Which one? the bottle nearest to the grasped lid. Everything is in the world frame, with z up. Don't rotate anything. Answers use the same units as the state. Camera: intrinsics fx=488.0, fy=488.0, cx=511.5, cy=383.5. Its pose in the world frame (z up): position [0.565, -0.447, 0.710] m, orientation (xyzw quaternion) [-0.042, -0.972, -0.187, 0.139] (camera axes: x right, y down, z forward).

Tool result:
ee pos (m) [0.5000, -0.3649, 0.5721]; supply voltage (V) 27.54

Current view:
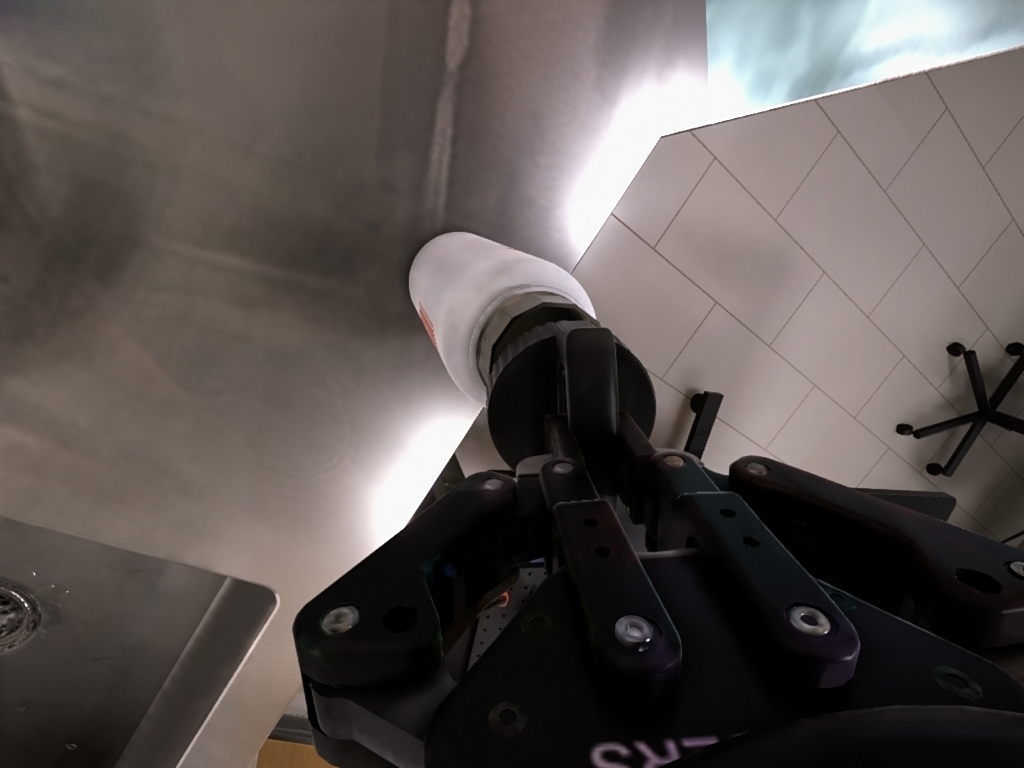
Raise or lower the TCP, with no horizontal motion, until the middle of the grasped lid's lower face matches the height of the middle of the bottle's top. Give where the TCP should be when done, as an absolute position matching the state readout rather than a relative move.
[0.5000, -0.3649, 0.5464]

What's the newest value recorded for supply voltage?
27.54 V

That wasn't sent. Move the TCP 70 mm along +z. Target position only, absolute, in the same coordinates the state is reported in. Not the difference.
[0.5000, -0.3649, 0.6421]
